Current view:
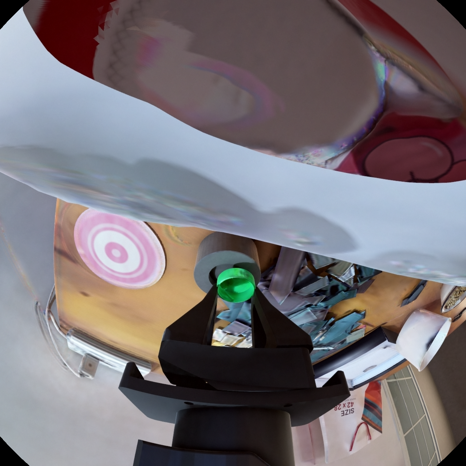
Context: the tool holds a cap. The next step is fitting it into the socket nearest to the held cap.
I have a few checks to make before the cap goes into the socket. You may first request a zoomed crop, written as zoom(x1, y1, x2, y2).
zoom(180, 220, 280, 320)
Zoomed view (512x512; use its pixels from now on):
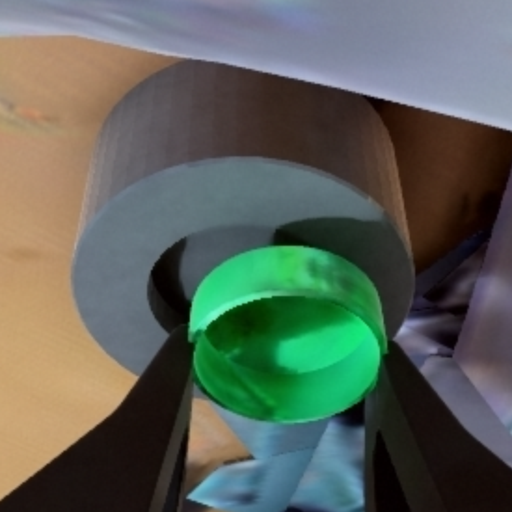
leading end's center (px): (286, 310)
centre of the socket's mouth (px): (242, 295)
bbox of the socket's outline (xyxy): [147, 223, 339, 359]
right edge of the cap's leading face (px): (380, 309)
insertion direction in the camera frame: [-0.02, -0.54, 0.84]
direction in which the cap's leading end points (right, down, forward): [0.00, -0.53, 0.85]
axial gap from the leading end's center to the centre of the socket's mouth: 6.8 mm
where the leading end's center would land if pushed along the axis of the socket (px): (284, 280)
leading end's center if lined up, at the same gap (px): (242, 325)

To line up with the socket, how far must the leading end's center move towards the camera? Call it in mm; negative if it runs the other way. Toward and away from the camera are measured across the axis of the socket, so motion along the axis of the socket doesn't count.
-3.3

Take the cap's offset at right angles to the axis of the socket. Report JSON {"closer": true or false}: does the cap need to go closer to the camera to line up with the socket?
{"closer": false}

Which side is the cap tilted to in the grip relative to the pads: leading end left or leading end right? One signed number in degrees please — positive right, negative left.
-2
